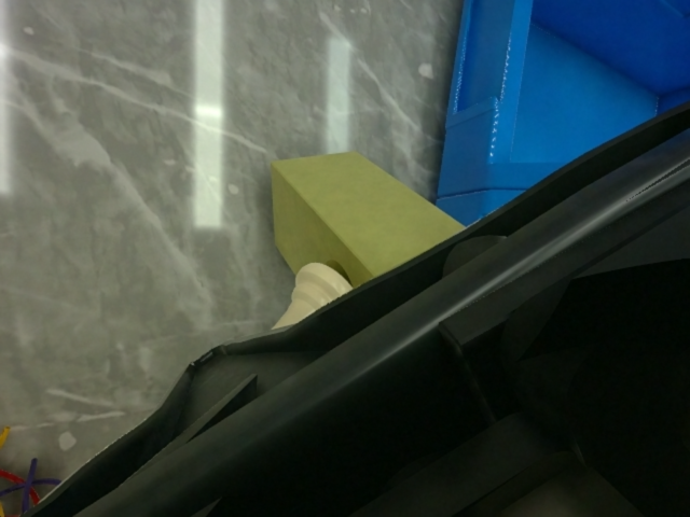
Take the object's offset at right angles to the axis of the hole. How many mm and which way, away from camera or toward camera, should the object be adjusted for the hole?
12.1 mm away from the camera.

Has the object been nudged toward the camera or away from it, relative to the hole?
Toward it

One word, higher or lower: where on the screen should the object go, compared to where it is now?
lower

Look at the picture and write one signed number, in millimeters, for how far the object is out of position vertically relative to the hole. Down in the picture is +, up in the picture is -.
-1.9 mm

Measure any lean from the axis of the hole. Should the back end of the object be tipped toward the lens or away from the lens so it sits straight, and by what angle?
Away from the lens, 8°

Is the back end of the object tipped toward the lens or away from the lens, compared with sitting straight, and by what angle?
Toward the lens, 8°

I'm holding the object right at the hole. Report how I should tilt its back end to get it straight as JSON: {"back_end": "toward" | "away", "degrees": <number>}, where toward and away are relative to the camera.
{"back_end": "away", "degrees": 8}

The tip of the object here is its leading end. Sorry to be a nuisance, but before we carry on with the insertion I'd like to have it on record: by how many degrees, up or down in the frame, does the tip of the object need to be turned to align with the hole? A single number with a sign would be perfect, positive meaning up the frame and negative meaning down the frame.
-24°

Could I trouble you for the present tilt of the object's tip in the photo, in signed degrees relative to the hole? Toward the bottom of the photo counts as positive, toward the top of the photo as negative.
-24°

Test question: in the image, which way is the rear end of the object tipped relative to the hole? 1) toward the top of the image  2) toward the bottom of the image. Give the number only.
2
